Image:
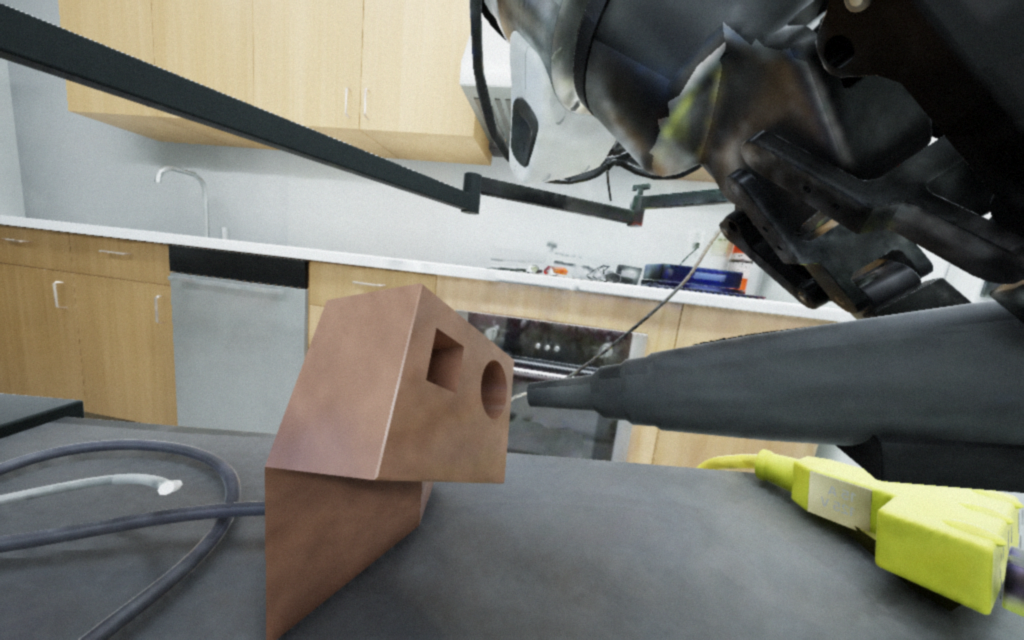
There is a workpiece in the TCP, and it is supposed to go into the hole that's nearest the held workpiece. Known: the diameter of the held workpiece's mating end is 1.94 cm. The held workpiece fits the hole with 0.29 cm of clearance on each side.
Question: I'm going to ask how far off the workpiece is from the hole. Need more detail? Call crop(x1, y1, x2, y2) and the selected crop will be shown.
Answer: crop(360, 230, 700, 570)
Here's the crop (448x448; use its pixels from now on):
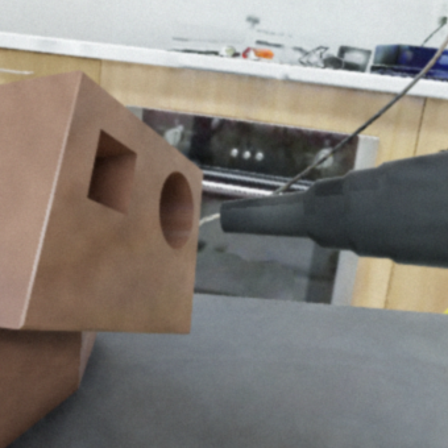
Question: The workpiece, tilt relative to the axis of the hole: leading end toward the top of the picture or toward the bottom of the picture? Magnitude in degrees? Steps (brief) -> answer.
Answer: Leading end at (225, 217)
50 mm back along its center line: (394, 210)
If it were straight, that would be at (395, 215)
The difference has a component of 4.5 px toward the top of the picture
At about 3.72 px/mm, that's 4.5 / 3.72 = 1.2 mm
Its back end leans asin(1.2 / 50) = 1° that way, so its leading end points toward the bottom of the picture
=> Down, 1 deg
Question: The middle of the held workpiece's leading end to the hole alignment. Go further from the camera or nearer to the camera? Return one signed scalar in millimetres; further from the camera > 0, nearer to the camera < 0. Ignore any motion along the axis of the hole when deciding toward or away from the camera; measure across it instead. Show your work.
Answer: Leading end at (225, 217), hole at (177, 209)
Gap along the axis ≈ 16.0 mm
Pushed straight in, it lands at (180, 217)
Its miss has a component of 2.9 px further from the camera
Scale that way ≈ 1.34 px/mm
Offset = 2.9 / 1.34 = 2.2 mm
=> -2.2
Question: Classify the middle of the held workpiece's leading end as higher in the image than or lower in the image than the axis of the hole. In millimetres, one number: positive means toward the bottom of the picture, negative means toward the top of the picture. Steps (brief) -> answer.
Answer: Leading end at (225, 217), hole at (177, 209)
Gap along the axis ≈ 16.0 mm
Pushed straight in, it lands at (180, 217)
Its miss has a component of 8.1 px toward the bottom of the picture
Scale that way ≈ 3.06 px/mm
Offset = 8.1 / 3.06 = 2.6 mm
=> 2.6
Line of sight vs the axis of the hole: 63 deg
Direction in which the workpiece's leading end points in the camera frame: [-0.92, 0.12, 0.38]
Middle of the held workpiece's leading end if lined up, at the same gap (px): (222, 208)
